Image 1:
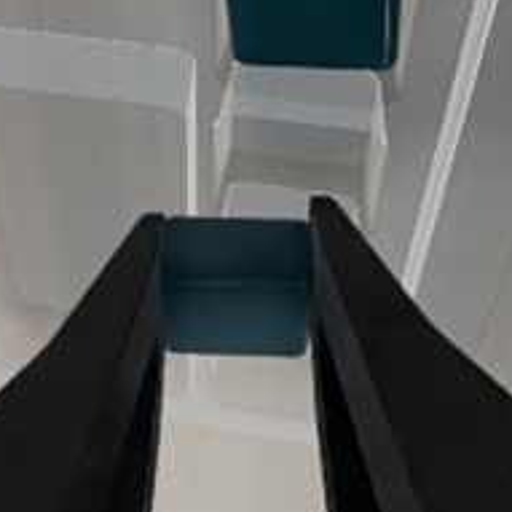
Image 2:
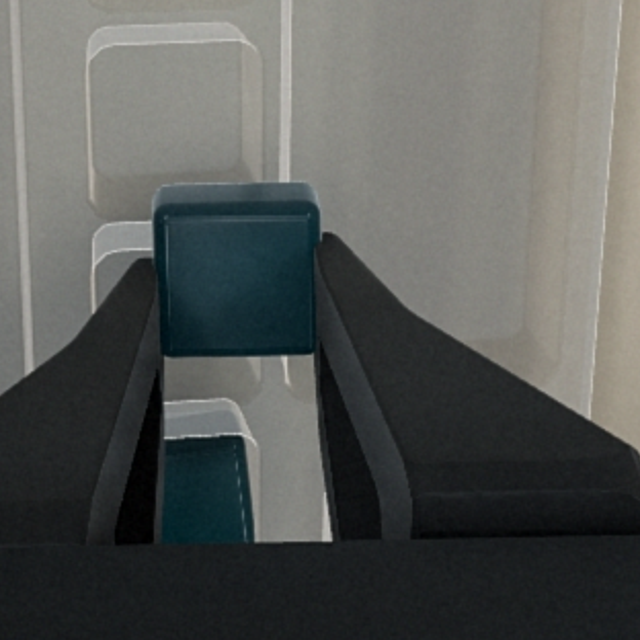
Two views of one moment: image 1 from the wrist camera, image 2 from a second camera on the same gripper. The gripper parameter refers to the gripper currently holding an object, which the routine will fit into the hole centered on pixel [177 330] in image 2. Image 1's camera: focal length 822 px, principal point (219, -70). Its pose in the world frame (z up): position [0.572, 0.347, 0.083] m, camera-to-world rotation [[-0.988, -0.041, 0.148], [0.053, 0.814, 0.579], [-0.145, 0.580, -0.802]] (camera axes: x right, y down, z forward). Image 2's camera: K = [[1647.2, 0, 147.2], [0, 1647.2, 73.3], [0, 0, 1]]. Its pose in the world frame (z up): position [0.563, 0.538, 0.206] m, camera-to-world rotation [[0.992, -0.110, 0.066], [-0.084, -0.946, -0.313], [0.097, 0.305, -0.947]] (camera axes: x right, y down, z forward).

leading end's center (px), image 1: (236, 253)
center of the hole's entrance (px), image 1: (294, 183)
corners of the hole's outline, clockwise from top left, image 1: (213, 113), (392, 136), (368, 245), (210, 223)
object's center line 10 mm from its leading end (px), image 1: (235, 324)
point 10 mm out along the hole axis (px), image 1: (289, 250)
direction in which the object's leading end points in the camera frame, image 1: [0.03, -0.60, 0.80]
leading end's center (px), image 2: (235, 253)
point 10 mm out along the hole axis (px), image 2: (187, 367)
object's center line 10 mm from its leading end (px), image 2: (238, 286)
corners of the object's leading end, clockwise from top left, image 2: (153, 180), (315, 176), (315, 325), (158, 328)
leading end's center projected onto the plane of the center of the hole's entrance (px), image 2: (231, 242)
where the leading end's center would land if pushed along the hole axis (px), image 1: (239, 230)

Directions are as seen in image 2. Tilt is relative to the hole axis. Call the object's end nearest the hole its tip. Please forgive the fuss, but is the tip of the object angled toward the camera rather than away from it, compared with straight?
No

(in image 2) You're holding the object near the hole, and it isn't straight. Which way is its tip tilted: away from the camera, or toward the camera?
away

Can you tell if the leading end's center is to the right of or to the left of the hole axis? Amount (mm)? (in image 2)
right, 9.9 mm

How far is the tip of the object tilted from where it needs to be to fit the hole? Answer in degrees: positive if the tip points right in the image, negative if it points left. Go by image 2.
+6°

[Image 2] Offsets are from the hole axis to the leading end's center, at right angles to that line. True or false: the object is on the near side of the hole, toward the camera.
True

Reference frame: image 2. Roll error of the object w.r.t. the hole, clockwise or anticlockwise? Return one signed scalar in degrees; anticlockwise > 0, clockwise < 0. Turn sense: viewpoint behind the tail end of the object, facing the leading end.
1

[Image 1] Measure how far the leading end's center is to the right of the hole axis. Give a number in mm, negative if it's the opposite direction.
-6.7

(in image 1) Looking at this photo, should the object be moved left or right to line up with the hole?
It should be moved right.
